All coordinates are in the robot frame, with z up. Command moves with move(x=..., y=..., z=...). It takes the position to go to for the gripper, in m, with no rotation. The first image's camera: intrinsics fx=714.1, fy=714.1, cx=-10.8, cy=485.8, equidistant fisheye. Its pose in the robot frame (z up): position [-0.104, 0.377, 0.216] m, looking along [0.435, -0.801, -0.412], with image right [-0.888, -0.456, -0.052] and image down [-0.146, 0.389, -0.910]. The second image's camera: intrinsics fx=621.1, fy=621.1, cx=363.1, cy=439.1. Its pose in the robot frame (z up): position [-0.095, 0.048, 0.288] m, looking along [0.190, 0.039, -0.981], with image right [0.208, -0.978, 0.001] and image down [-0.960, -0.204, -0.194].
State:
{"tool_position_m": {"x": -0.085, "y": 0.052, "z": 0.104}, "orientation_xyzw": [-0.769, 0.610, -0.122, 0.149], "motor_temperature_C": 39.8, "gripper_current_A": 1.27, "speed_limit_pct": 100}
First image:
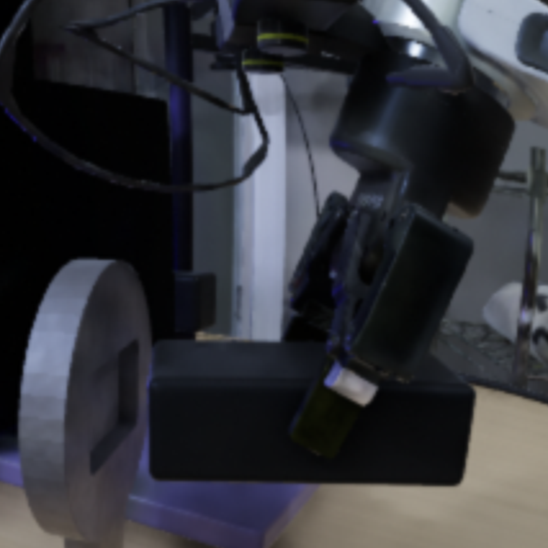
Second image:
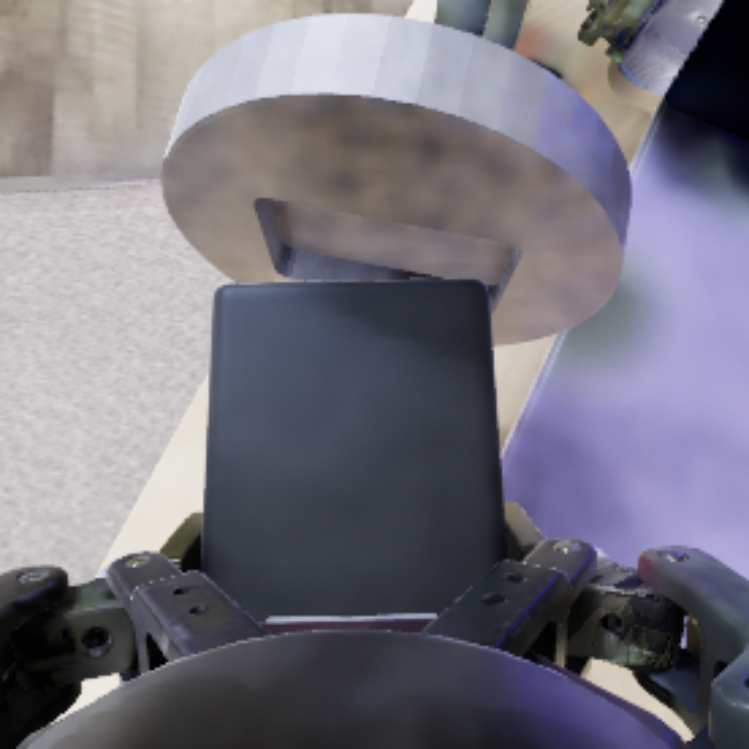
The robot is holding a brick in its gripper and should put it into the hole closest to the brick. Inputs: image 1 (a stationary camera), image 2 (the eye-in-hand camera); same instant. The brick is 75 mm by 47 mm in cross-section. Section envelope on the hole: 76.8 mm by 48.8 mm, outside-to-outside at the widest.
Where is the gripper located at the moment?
{"x": -0.085, "y": 0.052, "z": 0.104}
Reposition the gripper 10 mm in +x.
move(x=-0.075, y=0.052, z=0.104)
